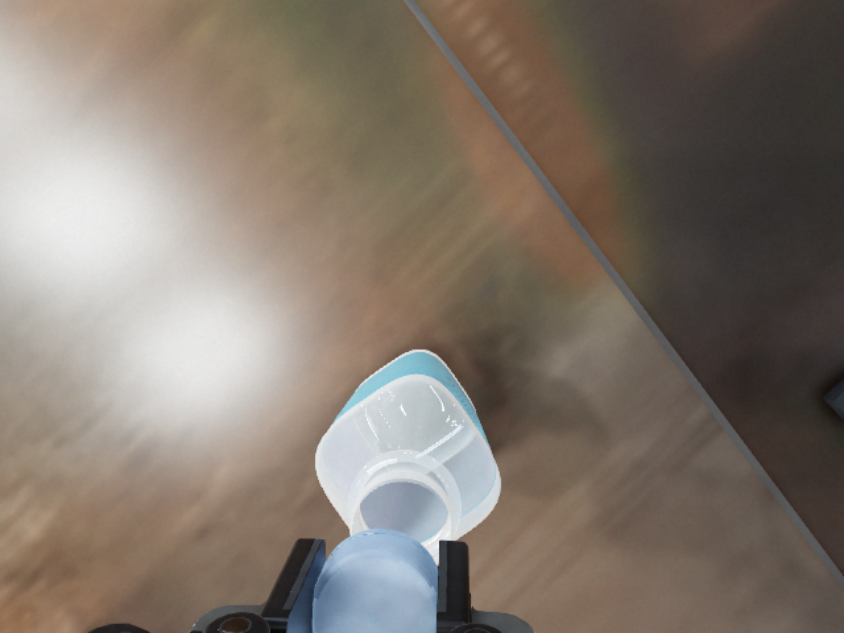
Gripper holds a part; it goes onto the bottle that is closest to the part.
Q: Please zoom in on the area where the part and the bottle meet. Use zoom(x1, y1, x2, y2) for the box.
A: zoom(250, 393, 490, 633)
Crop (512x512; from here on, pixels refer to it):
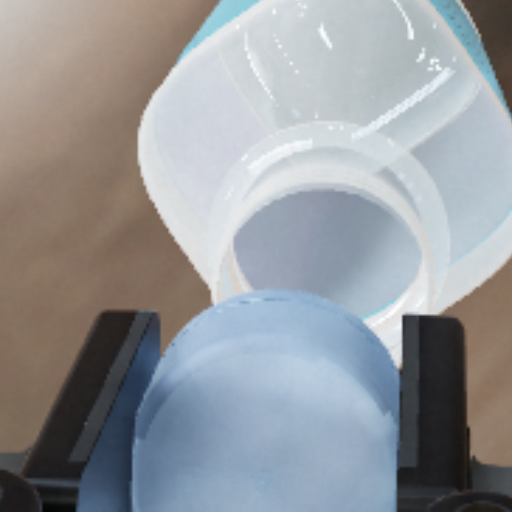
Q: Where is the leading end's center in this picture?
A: [278, 419]
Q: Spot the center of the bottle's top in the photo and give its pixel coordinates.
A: [322, 290]
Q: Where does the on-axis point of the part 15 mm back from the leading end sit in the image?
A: [265, 477]
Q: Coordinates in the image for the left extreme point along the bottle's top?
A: [211, 275]
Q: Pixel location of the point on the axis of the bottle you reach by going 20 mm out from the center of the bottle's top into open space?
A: [314, 364]
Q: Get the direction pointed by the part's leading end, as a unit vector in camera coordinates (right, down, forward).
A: [0.03, 0.02, 1.00]
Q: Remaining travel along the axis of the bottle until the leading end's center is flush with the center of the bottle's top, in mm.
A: 4.1 mm
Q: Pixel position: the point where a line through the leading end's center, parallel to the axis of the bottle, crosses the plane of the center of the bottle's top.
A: [280, 403]
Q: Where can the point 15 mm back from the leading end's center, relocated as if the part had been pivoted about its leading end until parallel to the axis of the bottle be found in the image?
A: [267, 487]
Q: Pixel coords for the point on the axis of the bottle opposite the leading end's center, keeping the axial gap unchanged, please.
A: [321, 304]
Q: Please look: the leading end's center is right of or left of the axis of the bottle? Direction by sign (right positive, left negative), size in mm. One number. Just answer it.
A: -3.2
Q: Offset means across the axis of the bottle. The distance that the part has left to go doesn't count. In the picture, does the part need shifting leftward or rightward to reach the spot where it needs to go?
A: It needs shifting rightward.
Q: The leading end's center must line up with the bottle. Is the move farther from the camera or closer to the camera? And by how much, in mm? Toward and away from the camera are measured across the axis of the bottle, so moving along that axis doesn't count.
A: Closer, 14.4 mm
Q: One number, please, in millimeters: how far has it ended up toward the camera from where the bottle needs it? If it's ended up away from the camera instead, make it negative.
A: -14.4 mm
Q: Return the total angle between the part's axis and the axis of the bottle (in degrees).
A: 4 deg
